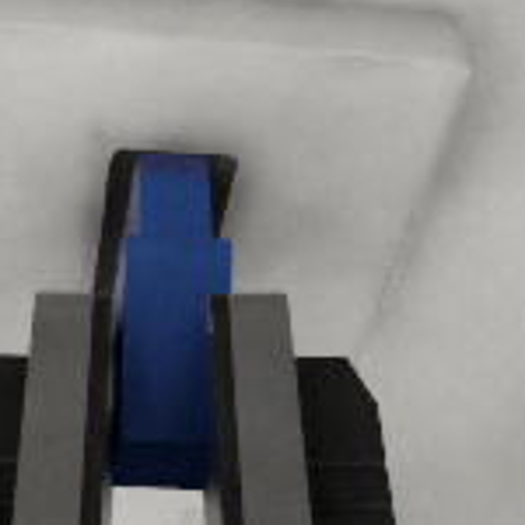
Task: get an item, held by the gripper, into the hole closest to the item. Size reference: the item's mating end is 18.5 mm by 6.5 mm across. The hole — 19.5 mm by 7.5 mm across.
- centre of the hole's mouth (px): (159, 238)
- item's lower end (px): (160, 210)
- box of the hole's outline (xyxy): [110, 166, 211, 303]
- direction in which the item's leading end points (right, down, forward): [0.02, -0.83, 0.56]
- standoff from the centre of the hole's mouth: 1.7 mm
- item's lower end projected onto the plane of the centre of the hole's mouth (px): (160, 198)
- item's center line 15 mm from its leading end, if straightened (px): (164, 331)
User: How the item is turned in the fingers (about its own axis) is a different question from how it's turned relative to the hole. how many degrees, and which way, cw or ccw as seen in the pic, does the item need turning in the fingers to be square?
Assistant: 6° ccw
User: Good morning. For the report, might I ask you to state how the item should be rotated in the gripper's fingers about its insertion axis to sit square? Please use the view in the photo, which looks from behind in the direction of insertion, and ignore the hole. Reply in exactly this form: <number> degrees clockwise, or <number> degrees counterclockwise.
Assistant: 6 degrees counterclockwise
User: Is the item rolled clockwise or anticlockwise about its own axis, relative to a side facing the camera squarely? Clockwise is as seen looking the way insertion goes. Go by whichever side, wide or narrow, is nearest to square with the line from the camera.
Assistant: clockwise
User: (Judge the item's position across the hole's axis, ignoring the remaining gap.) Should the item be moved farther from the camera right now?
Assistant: Yes
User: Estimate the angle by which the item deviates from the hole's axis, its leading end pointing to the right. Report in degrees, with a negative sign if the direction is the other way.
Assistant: 1
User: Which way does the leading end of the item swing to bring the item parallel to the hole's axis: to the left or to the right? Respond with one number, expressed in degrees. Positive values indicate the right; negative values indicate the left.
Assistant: -1
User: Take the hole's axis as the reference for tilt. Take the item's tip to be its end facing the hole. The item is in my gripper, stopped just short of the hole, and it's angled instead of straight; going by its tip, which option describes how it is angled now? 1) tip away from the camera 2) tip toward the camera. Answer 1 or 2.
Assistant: 2
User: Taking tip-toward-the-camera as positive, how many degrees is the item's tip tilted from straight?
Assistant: 10 degrees
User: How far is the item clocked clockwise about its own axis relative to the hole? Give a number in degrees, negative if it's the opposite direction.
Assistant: -1
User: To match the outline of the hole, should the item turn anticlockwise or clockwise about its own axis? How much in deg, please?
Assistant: clockwise, 1°
